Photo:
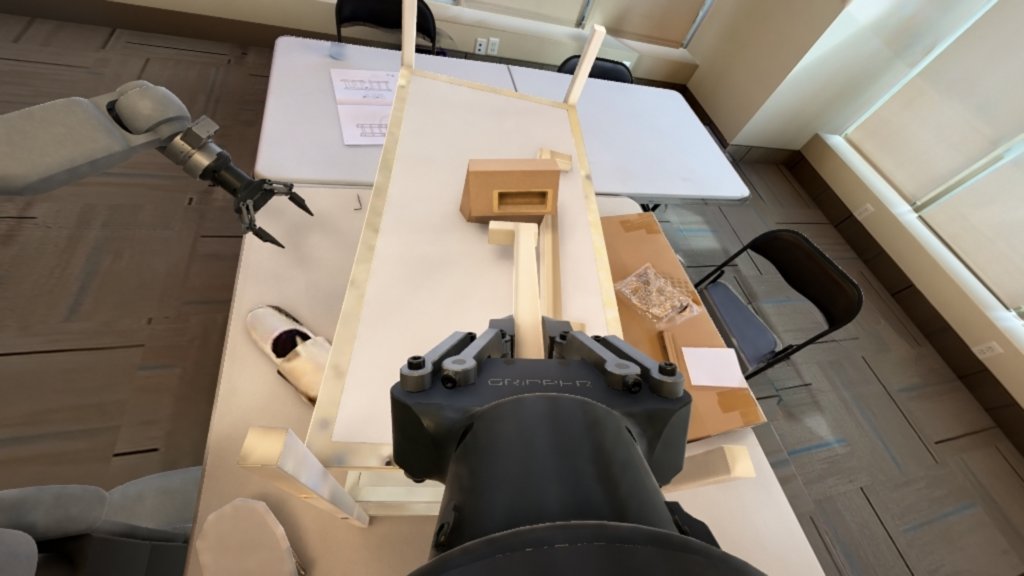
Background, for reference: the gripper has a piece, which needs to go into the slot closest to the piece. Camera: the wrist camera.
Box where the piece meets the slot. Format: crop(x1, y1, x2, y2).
crop(420, 190, 600, 370)
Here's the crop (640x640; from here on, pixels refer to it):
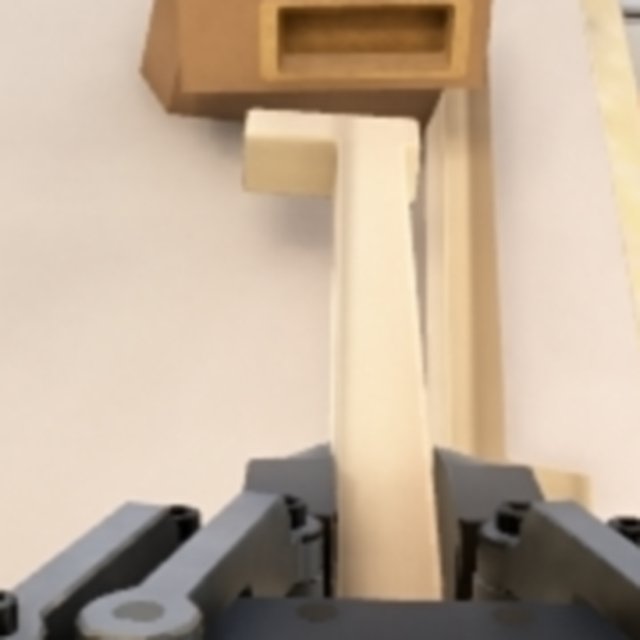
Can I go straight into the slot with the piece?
No. Swing the piece's rear end 4 deg right and 5 deg away from the camera, pivoting on its leading end. Roll it 3 deg counterclockwise, as seen from its rear end. Move the piece 13 mm right and 19 mm toward the camera. Then slide it straight in.
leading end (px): [331, 142]
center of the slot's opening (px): [365, 39]
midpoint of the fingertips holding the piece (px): [378, 453]
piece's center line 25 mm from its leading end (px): [330, 185]
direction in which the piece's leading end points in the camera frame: [0.01, -0.54, 0.84]
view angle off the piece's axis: 24 deg
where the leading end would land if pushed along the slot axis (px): [327, 115]
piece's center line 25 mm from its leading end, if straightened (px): [338, 191]
